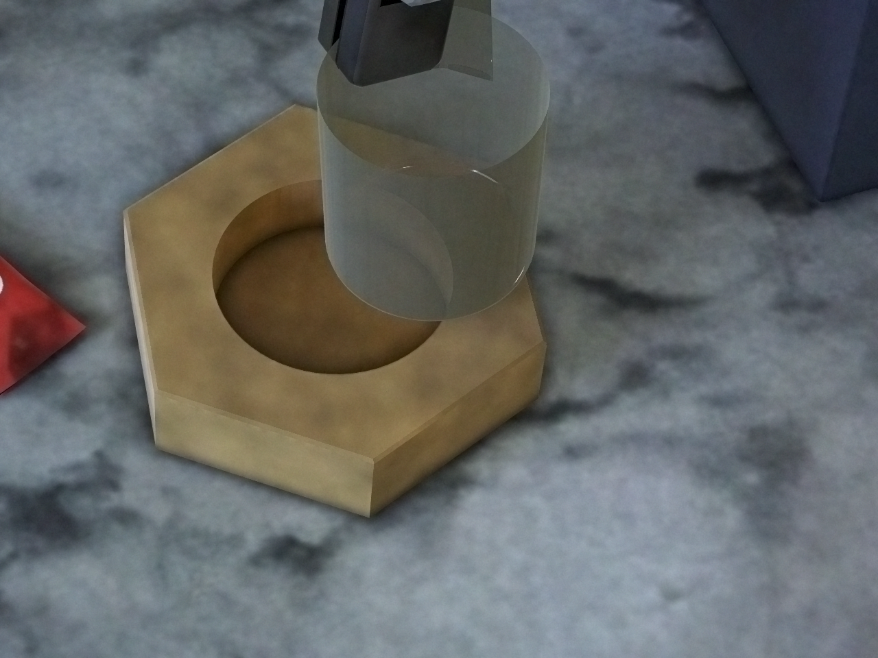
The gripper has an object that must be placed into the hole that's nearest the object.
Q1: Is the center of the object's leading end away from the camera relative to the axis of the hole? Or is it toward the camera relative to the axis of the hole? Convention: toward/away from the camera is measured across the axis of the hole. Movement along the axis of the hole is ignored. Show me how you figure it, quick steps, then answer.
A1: Bottom at (430, 243), hole at (333, 274)
Gap along the axis ≈ 2.8 mm
Pushed straight in, it lands at (429, 251)
Its miss has a component of 30.8 px away from the camera
Scale that way ≈ 3.85 px/mm
Offset = 30.8 / 3.85 = 8.0 mm
=> Away

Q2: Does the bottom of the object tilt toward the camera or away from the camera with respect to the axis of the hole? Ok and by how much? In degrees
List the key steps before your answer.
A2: If it were straight, the object would be seen about 37° from end-on
It's seen about 39° from end-on
Its back end leans 39 - 37 = 2° away from the camera, so its bottom points toward the camera
=> 2° toward

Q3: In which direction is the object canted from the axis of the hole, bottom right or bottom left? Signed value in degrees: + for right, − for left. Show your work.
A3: Bottom at (430, 243)
30 mm back along its center line: (431, 148)
If it were straight, that would be at (439, 153)
The difference has a component of 7.7 px left
At about 5.0 px/mm, that's 7.7 / 5.0 = 1.5 mm
Its back end leans asin(1.5 / 30) = 3° that way, so its bottom points right
=> +3
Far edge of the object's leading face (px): (435, 164)
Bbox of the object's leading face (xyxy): [326, 164, 533, 325]
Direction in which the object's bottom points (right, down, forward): [-0.01, 0.61, 0.79]
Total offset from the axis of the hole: 21.2 mm
